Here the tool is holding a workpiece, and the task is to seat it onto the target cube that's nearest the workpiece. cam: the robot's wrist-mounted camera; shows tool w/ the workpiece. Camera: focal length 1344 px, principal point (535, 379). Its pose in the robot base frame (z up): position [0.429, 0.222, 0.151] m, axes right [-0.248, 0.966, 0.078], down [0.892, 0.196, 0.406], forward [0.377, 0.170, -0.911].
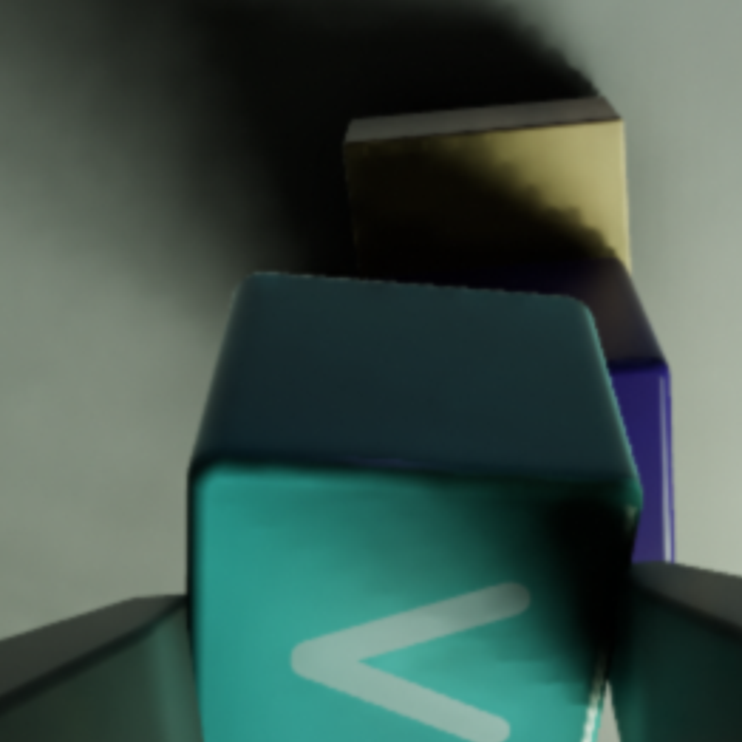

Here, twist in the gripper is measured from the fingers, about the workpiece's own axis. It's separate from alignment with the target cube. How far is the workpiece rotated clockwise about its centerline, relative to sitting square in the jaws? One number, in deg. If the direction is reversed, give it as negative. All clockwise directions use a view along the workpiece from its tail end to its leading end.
8

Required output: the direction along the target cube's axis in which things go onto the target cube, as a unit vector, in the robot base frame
[0.00, 0.00, -1.00]

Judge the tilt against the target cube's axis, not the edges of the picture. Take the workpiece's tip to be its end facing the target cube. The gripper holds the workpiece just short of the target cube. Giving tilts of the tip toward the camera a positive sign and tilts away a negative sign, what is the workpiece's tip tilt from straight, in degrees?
+4°

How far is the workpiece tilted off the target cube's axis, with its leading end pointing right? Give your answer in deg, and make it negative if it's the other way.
-1

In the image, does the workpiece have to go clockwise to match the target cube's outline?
No.

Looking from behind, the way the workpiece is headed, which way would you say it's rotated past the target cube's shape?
Clockwise.

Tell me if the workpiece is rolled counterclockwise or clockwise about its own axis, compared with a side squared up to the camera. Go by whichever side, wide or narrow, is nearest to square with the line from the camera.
Clockwise

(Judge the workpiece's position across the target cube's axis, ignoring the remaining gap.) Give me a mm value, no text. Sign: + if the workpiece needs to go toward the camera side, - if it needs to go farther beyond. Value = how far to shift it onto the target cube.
-10

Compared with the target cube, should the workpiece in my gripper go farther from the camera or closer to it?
It should go farther from the camera.

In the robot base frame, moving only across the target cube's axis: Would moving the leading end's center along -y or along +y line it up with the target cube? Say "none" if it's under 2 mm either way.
+y

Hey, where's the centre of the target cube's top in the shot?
(517, 519)

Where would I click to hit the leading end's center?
(403, 432)

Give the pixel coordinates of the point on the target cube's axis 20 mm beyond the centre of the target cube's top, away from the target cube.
(534, 648)

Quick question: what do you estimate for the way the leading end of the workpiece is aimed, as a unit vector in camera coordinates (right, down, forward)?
[-0.09, -0.47, 0.88]

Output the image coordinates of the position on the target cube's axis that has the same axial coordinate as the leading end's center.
(518, 529)

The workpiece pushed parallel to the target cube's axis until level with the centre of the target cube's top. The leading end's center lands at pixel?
(403, 422)
